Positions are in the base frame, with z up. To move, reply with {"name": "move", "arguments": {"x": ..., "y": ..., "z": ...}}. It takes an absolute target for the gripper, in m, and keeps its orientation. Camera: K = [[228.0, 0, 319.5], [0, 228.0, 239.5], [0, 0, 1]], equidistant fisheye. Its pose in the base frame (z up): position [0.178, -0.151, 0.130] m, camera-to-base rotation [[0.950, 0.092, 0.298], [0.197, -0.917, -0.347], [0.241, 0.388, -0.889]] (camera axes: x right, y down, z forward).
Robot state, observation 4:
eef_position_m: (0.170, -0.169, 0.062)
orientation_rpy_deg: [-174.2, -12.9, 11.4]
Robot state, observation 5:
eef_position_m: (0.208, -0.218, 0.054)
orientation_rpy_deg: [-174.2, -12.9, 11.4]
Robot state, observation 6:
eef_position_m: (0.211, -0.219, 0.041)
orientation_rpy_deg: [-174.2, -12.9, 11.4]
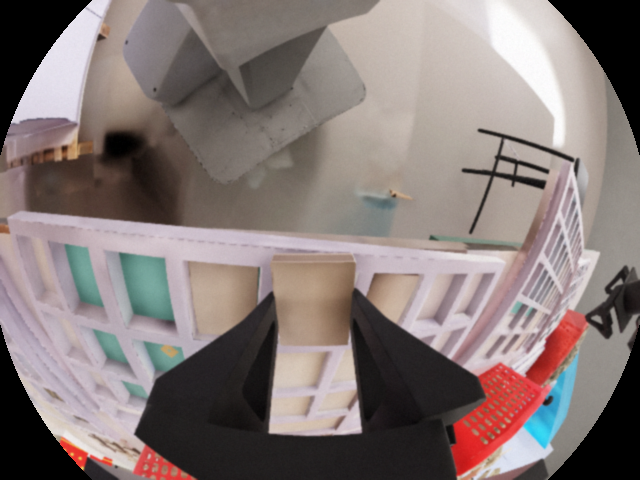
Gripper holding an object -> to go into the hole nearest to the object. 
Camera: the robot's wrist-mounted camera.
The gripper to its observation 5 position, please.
{"name": "move", "arguments": {"x": 0.208, "y": -0.218, "z": 0.054}}
